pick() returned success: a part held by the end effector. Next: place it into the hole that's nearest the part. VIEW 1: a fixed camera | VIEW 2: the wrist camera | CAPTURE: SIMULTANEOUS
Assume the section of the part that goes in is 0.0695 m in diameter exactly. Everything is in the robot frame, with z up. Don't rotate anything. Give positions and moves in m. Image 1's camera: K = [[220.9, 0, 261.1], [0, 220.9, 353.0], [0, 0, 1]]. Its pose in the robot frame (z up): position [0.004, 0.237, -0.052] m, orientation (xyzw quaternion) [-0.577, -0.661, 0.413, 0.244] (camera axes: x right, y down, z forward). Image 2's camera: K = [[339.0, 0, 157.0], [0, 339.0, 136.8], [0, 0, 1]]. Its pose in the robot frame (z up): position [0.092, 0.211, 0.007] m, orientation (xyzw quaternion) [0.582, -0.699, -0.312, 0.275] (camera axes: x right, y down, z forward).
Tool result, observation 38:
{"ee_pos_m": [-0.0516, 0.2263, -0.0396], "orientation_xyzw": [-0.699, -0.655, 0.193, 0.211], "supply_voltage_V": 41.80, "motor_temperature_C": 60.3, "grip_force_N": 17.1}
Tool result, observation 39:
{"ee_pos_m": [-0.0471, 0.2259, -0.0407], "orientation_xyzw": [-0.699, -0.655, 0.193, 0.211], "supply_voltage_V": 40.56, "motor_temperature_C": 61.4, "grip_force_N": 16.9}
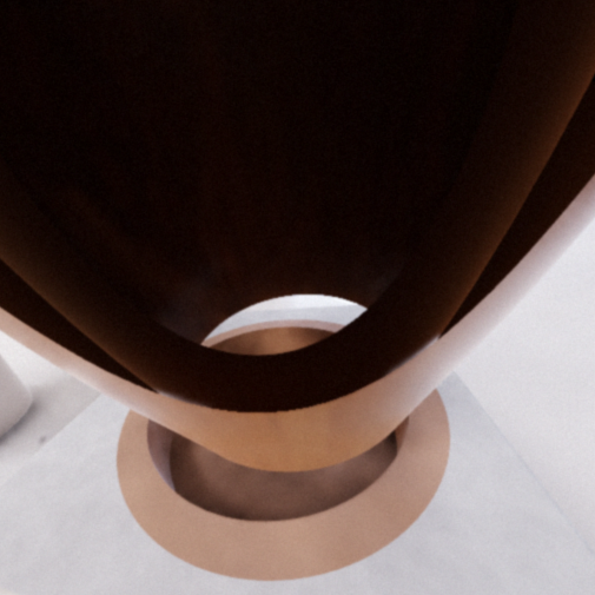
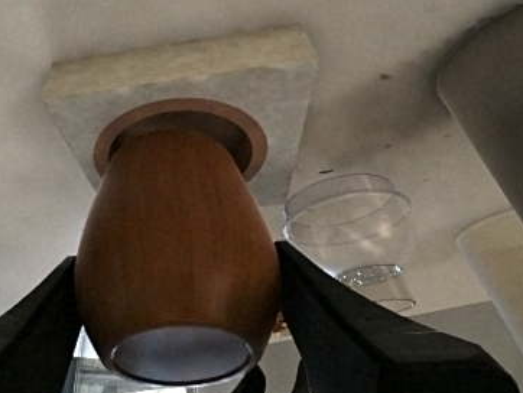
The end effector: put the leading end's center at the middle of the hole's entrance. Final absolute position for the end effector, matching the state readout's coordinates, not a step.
[-0.0438, 0.2204, -0.0493]
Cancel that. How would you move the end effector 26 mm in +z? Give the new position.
[-0.0471, 0.2259, -0.0147]
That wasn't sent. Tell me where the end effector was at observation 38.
[-0.0516, 0.2263, -0.0396]
